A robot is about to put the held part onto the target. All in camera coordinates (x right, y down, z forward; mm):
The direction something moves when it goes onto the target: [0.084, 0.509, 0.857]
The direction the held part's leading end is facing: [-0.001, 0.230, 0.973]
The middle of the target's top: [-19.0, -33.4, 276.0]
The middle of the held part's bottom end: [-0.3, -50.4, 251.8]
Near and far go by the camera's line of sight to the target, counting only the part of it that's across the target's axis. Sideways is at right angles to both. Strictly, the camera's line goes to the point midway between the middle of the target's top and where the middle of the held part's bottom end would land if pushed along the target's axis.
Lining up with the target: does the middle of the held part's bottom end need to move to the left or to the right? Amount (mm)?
Left, 21 mm
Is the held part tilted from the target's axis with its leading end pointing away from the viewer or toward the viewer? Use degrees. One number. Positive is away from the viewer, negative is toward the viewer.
+18
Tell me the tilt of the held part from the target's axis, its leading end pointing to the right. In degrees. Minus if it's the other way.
-2
